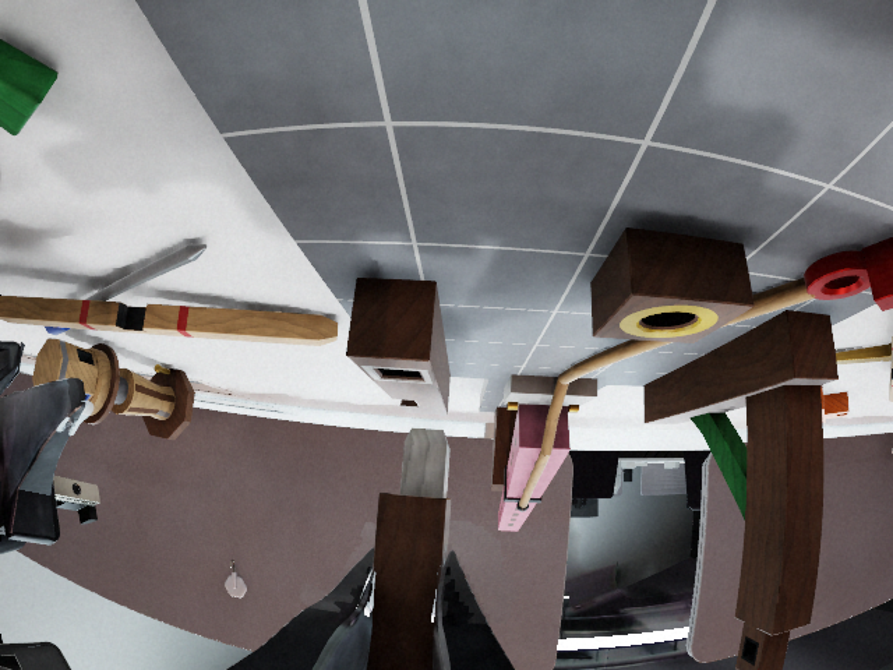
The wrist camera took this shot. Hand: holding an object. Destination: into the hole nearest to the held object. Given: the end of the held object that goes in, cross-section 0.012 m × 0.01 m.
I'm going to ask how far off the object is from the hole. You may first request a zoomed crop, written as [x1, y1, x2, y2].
[300, 300, 650, 650]
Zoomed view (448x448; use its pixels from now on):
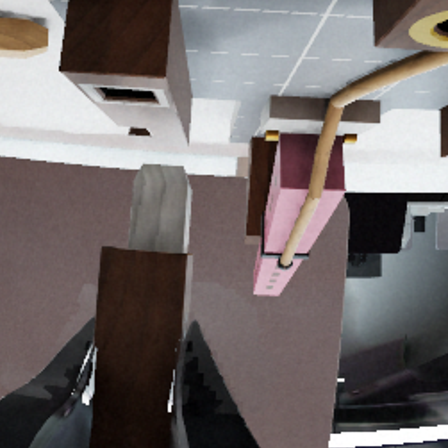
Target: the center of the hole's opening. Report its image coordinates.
(126, 96)
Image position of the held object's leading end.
(165, 168)
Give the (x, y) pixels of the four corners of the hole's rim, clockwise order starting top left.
(90, 86), (152, 91), (158, 104), (103, 100)
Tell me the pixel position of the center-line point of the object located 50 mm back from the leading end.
(146, 422)
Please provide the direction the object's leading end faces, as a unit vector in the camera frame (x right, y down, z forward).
[0.07, -0.93, 0.35]
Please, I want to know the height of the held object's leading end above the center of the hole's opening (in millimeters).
13.1 mm
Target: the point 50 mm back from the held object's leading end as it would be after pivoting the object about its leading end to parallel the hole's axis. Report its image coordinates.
(146, 416)
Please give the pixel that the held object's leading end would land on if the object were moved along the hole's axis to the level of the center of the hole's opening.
(170, 101)
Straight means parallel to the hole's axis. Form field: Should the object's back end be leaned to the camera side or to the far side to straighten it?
The back end should be leaned 4° to the far side.
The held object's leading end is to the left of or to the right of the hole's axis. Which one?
right
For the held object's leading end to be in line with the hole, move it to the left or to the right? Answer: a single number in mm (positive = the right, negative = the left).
-8.7
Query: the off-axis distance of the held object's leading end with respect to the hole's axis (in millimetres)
8.8 mm
